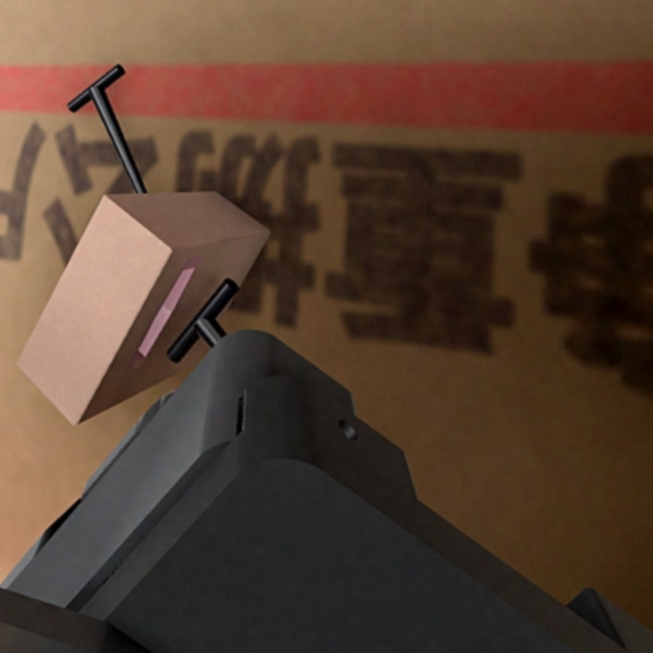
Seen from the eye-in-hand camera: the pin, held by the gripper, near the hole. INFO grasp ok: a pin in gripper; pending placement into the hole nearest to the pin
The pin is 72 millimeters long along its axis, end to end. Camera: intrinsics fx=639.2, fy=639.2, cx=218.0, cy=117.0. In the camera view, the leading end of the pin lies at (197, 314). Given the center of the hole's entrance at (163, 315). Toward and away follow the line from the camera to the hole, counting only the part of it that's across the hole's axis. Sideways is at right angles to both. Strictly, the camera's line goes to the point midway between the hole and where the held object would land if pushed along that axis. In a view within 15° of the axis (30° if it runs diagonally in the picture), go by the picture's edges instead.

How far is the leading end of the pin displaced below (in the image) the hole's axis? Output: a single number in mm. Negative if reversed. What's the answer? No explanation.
-5.9

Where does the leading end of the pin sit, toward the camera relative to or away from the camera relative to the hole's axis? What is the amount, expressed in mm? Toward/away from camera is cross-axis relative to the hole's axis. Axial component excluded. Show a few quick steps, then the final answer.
Leading end at (197, 314), hole at (163, 315)
Gap along the axis ≈ 6.0 mm
Pushed straight in, it lands at (181, 301)
Its miss has a component of 5.1 px away from the camera
Scale that way ≈ 1.23 px/mm
Offset = 5.1 / 1.23 = 4.1 mm
Final answer: away, 4.1 mm
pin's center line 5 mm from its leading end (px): (208, 328)
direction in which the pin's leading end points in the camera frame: [-0.63, -0.61, 0.48]
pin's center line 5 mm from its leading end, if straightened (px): (210, 325)
